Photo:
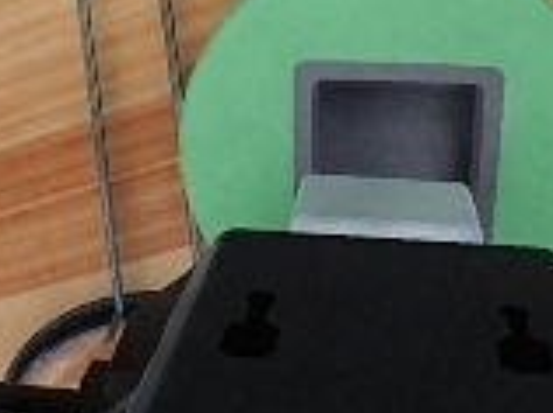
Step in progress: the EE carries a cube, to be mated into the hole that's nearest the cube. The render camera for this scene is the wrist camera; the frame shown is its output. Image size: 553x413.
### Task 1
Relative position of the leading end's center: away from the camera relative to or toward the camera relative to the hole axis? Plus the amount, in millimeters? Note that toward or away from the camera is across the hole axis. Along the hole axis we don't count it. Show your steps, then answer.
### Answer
Leading end at (380, 255), hole at (395, 161)
Gap along the axis ≈ 10.6 mm
Pushed straight in, it lands at (381, 224)
Its miss has a component of 63.4 px away from the camera
Scale that way ≈ 5.73 px/mm
Offset = 63.4 / 5.73 = 11.1 mm
Answer: Away, 11.1 mm
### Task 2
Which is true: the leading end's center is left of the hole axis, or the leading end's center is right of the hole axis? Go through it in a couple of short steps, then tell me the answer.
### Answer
Leading end at (380, 255), hole at (395, 161)
Gap along the axis ≈ 10.6 mm
Pushed straight in, it lands at (381, 224)
Its miss has a component of 14.0 px left
Scale that way ≈ 6.32 px/mm
Offset = 14.0 / 6.32 = 2.2 mm
Answer: Left
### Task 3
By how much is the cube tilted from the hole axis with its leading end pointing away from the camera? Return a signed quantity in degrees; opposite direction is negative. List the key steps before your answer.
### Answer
If it were straight, the cube would be seen about 28° from end-on
It's seen about 18° from end-on
Its tail end leans 28 - 18 = 10° toward the camera, so its leading end points away from the camera
Answer: 10
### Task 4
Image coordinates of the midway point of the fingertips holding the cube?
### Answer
(377, 310)
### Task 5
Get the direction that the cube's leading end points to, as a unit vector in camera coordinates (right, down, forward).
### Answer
[0.00, -0.31, 0.95]
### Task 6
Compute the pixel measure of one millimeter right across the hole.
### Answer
6.4
